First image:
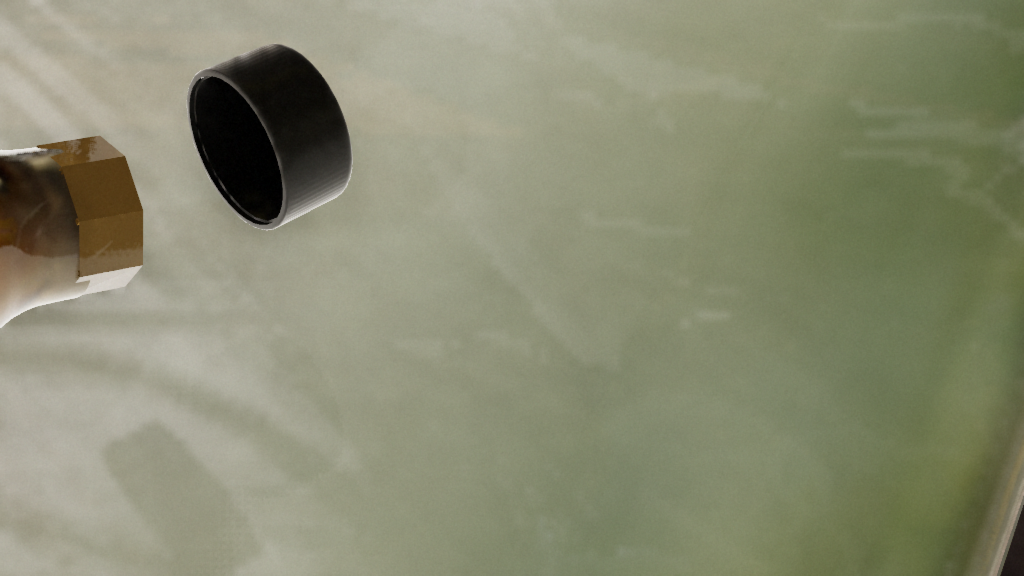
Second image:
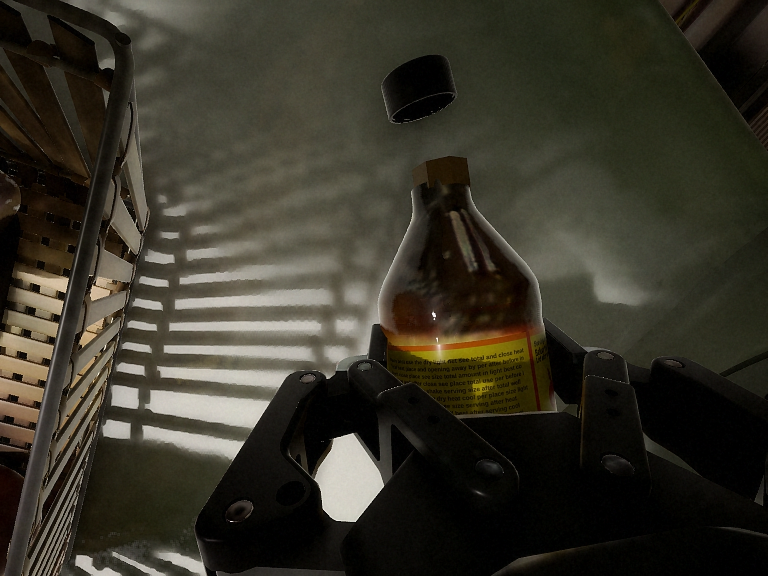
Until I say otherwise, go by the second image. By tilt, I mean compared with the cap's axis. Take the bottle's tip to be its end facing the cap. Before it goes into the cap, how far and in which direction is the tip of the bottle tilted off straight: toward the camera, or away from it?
12° away from the camera
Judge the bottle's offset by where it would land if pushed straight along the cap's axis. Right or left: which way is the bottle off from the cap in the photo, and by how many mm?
Right, 0.7 mm
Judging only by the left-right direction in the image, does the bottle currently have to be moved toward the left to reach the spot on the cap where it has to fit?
Yes
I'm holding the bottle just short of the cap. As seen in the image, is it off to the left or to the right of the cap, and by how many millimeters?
To the right, 0.7 mm
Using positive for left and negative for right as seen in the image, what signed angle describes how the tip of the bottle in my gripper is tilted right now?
-6°
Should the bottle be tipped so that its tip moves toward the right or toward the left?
Its tip should move toward the left.
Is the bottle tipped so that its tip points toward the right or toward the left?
Its tip points toward the right.
